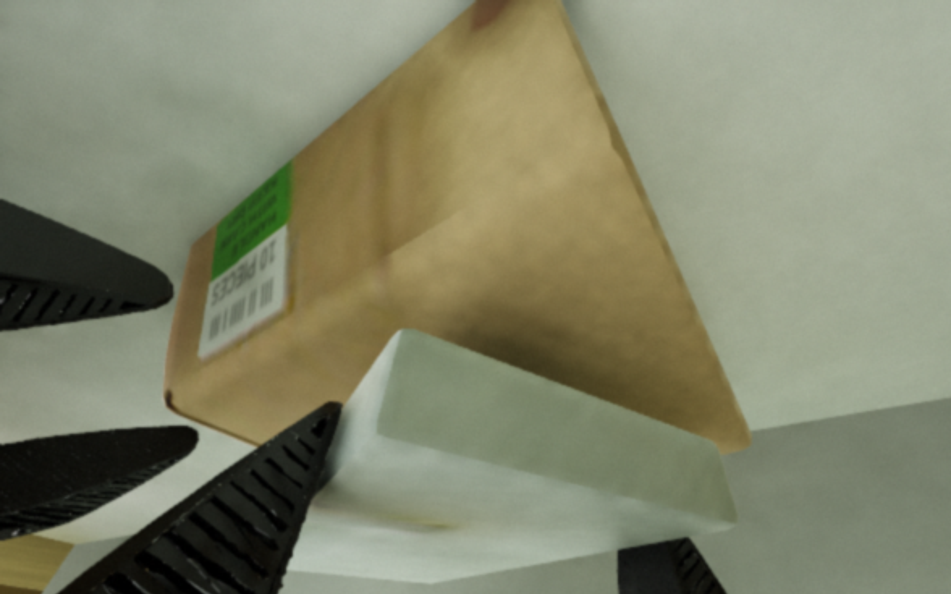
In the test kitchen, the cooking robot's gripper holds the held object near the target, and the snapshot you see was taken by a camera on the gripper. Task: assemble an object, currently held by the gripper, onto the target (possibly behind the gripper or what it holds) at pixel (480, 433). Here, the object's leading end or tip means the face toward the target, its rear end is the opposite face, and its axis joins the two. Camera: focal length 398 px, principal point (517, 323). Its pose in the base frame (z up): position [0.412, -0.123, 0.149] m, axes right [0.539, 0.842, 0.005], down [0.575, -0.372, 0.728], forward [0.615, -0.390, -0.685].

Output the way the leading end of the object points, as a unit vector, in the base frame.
[-0.05, 0.07, -1.00]
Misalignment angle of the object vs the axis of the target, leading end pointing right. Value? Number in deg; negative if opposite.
1.2
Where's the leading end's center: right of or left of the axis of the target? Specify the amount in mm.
17.4 mm left
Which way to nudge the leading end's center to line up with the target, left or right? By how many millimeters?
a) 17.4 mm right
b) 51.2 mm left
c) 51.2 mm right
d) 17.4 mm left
a
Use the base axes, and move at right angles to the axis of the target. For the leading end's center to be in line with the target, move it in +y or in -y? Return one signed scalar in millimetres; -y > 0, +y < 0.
-13.5
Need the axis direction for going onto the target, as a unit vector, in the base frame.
[0.00, 0.00, -1.00]
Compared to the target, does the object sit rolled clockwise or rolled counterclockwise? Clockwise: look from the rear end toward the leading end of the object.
counterclockwise
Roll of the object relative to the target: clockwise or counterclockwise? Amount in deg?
24.1° counterclockwise
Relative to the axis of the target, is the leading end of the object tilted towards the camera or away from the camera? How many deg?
5.1° towards
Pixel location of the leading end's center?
(430, 486)
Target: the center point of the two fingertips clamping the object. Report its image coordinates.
(514, 395)
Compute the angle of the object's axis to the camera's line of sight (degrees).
74.6
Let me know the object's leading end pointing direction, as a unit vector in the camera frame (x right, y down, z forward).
[0.03, -0.78, 0.62]
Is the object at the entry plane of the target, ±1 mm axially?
no
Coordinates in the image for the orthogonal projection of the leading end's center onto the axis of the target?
(477, 488)
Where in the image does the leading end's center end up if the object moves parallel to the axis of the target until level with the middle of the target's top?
(438, 431)
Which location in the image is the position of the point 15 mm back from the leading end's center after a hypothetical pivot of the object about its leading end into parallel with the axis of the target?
(424, 530)
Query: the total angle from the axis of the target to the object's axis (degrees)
5.2
